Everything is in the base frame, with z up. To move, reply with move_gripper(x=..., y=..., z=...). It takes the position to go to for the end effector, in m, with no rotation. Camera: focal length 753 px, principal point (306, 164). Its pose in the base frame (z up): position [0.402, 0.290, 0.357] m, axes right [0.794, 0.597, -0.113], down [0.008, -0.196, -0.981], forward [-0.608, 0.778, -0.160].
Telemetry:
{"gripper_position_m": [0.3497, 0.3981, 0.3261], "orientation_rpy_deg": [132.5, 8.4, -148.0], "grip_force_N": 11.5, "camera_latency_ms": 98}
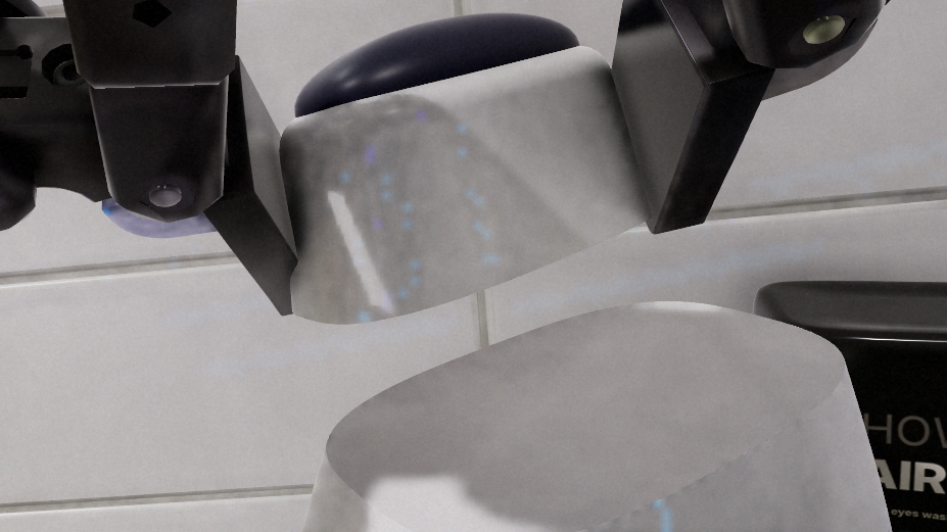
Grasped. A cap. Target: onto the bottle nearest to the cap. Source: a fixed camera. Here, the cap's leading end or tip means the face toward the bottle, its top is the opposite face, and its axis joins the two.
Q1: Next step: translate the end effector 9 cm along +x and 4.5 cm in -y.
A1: move_gripper(x=0.4397, y=0.3531, z=0.3261)
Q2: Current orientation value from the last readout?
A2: [132.5, 8.4, -148.0]
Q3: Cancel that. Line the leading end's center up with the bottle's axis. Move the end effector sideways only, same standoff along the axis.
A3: move_gripper(x=0.3718, y=0.3753, z=0.3261)
